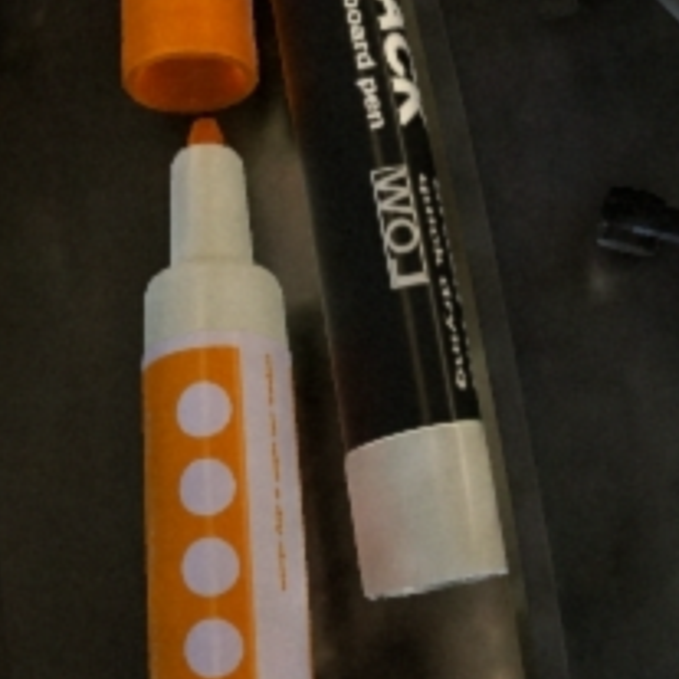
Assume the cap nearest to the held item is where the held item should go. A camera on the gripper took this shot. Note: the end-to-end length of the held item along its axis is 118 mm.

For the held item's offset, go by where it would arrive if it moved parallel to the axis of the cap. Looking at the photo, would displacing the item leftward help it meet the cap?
Yes

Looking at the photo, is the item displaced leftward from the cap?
No

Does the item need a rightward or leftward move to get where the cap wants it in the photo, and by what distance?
Leftward, 2 mm

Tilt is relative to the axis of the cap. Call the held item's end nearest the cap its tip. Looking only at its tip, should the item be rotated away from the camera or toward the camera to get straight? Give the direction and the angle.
Toward the camera, 10°

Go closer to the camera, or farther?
Closer.
